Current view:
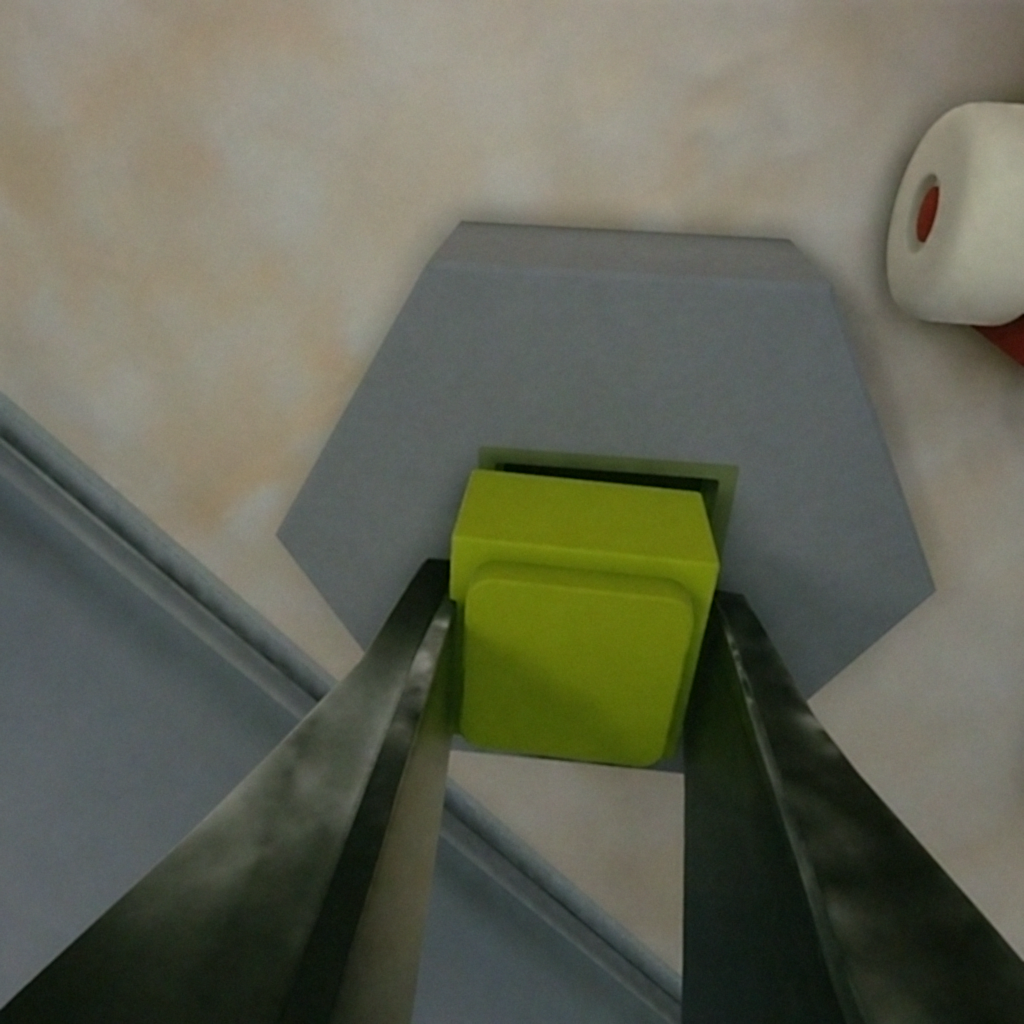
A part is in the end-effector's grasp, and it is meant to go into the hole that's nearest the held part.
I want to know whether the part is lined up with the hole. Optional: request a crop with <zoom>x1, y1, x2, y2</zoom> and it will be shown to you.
<zoom>360, 340, 810, 790</zoom>
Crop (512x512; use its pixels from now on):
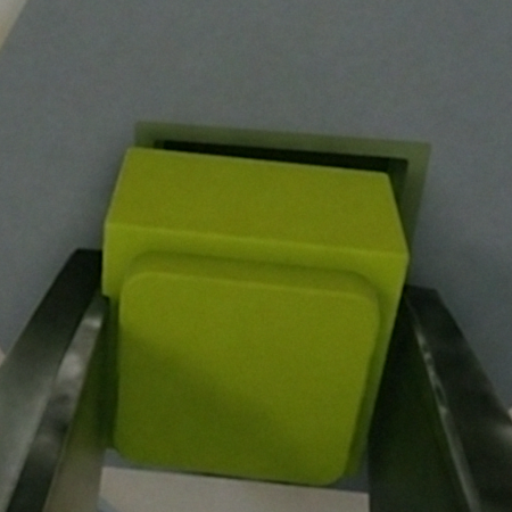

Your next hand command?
Shift the part 3.3 mm right and 1.6 mm farther from the camera. Then push it straight in.

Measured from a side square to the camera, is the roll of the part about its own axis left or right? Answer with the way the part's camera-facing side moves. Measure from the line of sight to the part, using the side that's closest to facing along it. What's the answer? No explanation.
right

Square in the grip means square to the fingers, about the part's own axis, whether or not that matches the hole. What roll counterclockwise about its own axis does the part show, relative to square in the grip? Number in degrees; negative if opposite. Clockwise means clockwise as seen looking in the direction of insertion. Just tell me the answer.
-1

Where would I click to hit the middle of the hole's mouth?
(269, 254)

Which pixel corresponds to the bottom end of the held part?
(243, 267)

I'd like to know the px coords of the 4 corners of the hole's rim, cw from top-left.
(153, 139), (409, 158), (372, 358), (148, 337)

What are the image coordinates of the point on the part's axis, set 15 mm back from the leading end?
(241, 338)

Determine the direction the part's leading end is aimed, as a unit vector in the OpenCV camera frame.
[0.09, -0.47, 0.88]

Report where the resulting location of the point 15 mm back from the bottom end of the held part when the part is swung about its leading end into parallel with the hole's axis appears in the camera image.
(239, 341)

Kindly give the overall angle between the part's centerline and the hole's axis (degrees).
2
